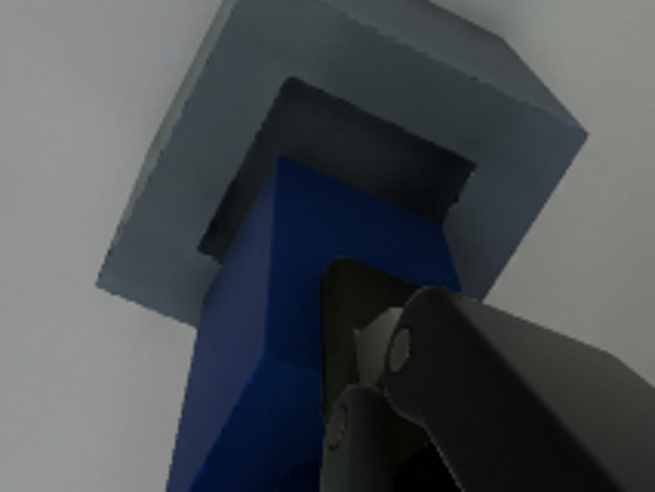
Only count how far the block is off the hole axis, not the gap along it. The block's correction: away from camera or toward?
Toward the camera.

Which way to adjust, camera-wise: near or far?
Near.

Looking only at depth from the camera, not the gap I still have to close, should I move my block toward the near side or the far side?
Toward the near side.

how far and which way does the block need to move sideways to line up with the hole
5 mm right

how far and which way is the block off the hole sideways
5 mm left
